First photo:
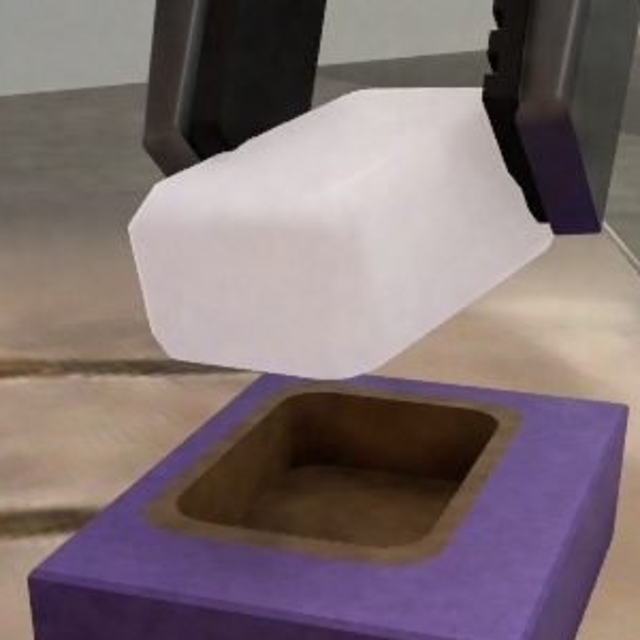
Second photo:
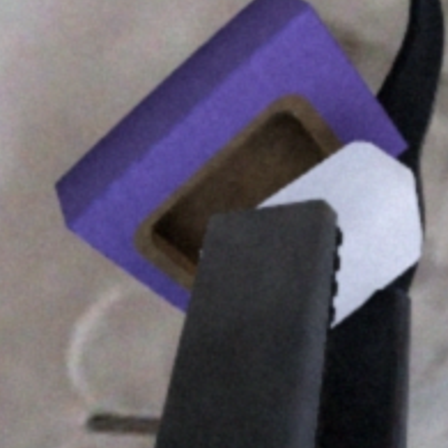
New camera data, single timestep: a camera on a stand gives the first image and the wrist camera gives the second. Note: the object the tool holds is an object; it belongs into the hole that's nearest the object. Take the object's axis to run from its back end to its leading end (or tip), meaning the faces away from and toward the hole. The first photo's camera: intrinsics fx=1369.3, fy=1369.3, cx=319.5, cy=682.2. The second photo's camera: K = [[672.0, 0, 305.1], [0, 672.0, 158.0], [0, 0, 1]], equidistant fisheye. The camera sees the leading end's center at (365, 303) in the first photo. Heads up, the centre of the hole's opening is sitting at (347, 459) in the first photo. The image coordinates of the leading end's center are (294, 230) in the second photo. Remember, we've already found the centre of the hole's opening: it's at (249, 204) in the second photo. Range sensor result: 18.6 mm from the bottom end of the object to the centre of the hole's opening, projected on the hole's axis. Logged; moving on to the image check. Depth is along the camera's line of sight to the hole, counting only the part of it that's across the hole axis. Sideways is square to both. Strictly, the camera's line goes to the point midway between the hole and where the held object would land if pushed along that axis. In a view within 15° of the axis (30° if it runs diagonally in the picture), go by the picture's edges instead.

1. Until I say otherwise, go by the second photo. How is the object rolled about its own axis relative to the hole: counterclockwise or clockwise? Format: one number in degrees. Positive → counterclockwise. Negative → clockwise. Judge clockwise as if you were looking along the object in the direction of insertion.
-17.3
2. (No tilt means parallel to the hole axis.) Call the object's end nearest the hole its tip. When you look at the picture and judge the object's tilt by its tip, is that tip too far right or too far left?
The tip is too far left.
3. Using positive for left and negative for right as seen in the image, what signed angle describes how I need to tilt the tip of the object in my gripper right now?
-6.8°
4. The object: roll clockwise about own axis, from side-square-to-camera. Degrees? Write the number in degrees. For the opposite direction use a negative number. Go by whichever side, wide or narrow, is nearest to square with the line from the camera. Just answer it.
18.4
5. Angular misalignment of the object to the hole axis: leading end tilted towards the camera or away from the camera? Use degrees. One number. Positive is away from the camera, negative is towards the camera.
-6.8
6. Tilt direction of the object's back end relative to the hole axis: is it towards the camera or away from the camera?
away
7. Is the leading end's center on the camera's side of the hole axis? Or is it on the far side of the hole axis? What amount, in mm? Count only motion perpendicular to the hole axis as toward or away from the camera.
camera's side, 3.4 mm
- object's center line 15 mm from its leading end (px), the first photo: (344, 147)
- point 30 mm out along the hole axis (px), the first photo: (352, 173)
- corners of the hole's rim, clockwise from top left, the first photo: (158, 515), (295, 388), (507, 413), (416, 554)
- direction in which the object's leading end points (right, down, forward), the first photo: [0.15, 0.82, 0.56]
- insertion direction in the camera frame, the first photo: [0.00, 0.86, 0.52]
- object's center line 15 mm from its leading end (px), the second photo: (343, 275)
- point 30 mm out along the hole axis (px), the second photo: (312, 288)
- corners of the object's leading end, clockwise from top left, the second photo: (188, 247), (361, 129), (380, 216), (231, 324)
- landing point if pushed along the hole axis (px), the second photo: (256, 183)
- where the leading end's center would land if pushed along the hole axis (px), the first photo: (361, 477)
